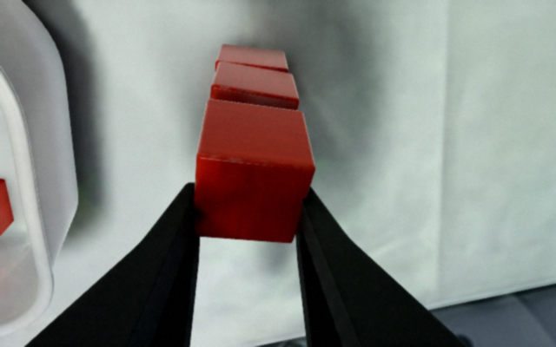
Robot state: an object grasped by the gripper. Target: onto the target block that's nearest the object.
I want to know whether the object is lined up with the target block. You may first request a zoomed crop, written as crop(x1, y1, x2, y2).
crop(150, 20, 340, 210)
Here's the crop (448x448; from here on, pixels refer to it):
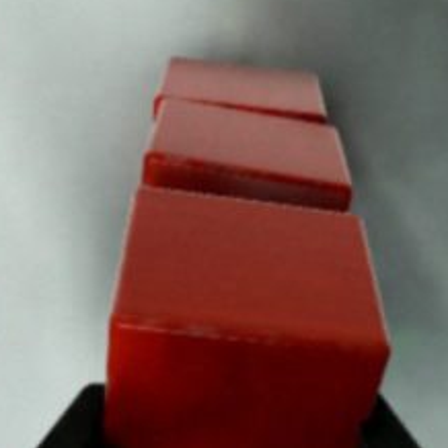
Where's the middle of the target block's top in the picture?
x=235, y=265
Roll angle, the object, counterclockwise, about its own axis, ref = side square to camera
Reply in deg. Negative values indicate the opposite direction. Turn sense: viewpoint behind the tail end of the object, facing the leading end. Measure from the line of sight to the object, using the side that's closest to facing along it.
-8
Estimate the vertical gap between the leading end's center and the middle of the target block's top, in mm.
9.0
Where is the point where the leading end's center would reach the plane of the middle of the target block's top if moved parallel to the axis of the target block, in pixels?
x=236, y=265
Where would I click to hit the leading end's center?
x=235, y=291
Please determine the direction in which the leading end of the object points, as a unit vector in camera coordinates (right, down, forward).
[-0.06, -0.63, 0.77]
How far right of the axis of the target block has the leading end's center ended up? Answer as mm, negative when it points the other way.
0.2
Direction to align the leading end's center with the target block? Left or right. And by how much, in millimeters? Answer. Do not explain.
0.2 mm left
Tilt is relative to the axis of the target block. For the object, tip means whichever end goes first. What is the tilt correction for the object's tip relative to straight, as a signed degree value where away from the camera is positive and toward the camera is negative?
+7°
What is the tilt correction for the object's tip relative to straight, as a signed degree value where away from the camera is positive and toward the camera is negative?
+7°
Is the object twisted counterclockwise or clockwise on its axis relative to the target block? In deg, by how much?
1 degree counterclockwise
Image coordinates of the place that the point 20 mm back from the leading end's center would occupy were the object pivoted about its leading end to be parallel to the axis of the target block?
x=233, y=363
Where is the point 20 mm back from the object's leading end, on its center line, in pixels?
x=236, y=378
